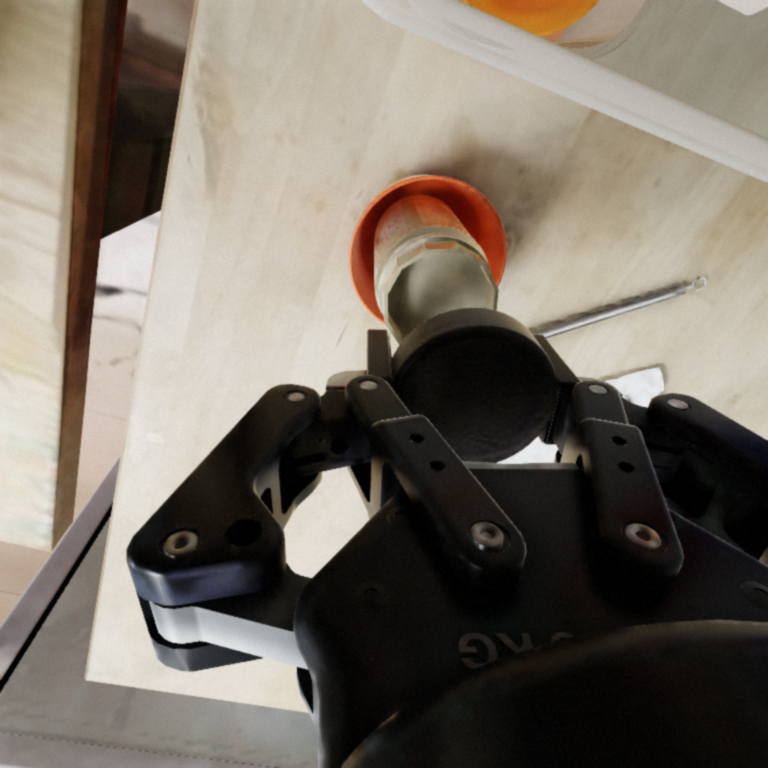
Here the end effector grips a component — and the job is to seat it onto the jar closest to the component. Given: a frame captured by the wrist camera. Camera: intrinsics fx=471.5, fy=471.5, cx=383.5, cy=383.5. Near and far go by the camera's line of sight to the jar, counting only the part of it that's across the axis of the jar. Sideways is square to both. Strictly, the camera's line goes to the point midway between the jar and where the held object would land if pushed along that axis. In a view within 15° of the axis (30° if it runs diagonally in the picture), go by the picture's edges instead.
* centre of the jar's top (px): (440, 305)
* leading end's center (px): (464, 379)
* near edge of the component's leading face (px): (437, 312)
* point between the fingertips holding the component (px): (451, 354)
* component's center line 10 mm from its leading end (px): (470, 396)
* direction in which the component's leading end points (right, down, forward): [-0.03, -0.50, 0.86]
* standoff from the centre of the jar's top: 35.7 mm
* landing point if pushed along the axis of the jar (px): (446, 333)
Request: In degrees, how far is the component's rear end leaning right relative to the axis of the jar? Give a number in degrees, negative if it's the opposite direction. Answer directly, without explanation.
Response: -1
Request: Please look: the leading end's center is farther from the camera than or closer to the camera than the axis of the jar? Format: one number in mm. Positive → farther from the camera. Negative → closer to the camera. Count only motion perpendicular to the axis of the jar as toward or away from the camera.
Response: 11.2
